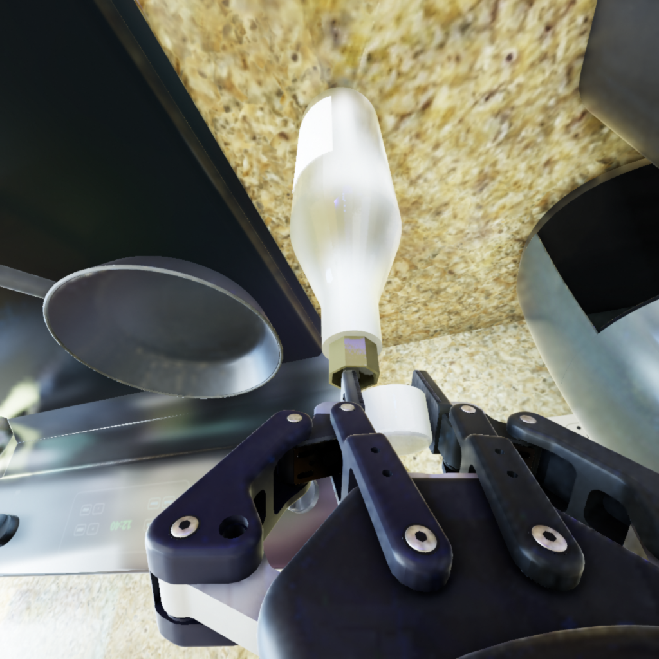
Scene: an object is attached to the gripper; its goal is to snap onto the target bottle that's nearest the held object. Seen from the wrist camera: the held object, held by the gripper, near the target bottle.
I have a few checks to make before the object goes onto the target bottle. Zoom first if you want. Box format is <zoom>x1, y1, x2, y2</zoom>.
<zoom>270, 310, 480, 520</zoom>
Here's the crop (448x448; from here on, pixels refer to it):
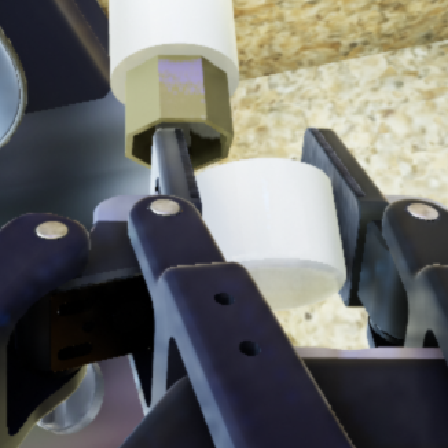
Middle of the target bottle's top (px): x=178, y=146
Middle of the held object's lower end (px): x=255, y=193
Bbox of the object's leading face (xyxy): [181, 158, 331, 223]
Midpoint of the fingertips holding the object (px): x=239, y=165
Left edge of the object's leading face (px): x=180, y=198
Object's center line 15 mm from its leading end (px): x=264, y=265
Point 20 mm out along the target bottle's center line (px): x=183, y=231
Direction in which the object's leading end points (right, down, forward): [-0.01, -0.80, 0.61]
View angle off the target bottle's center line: 60°
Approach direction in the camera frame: [-0.01, -0.79, 0.62]
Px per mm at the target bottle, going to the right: 4.5
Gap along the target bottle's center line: 14 mm
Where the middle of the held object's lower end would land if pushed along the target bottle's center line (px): x=247, y=135
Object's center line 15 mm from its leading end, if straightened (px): x=264, y=264

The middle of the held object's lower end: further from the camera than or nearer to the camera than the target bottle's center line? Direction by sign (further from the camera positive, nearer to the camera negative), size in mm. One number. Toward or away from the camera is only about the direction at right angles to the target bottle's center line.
-3

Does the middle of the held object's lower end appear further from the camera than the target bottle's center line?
No

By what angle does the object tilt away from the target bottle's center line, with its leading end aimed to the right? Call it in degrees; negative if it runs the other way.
0

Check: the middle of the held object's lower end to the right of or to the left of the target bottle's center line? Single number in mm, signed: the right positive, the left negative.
15

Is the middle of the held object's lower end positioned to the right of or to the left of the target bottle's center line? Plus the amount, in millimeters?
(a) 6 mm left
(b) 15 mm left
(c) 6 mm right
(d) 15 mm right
d
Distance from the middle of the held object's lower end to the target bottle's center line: 16 mm
